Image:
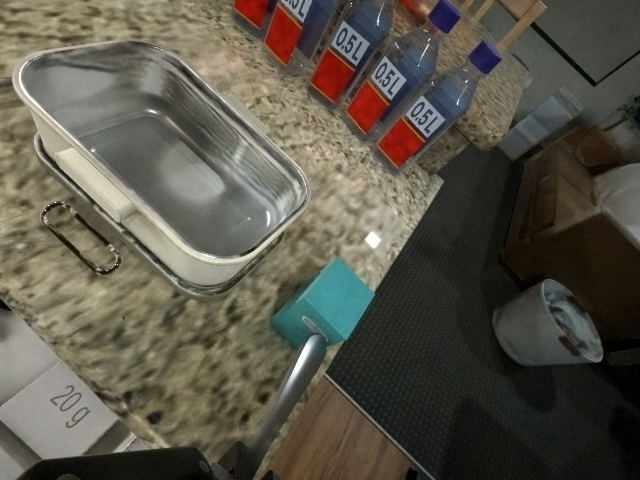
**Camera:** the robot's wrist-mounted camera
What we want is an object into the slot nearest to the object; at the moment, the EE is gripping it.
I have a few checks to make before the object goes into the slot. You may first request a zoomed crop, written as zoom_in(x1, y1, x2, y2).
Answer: zoom_in(210, 270, 370, 430)
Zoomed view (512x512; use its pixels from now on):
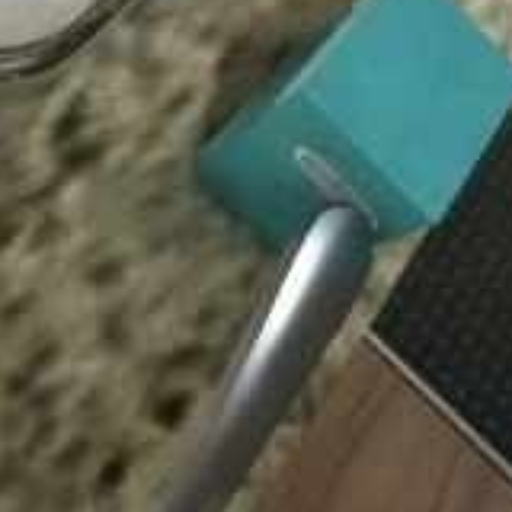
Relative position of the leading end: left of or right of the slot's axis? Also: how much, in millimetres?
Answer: Right, 7 mm
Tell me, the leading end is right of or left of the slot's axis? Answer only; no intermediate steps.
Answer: Right
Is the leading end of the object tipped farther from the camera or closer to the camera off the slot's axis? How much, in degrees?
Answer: Farther, 13.4°
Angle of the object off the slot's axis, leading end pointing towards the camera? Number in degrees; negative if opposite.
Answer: -13.4
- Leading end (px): (356, 210)
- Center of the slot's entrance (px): (335, 188)
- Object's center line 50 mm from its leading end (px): (248, 396)
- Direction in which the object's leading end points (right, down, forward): [0.40, -0.41, 0.82]
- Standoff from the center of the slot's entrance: 1 mm
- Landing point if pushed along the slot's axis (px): (359, 206)
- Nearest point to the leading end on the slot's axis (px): (332, 192)
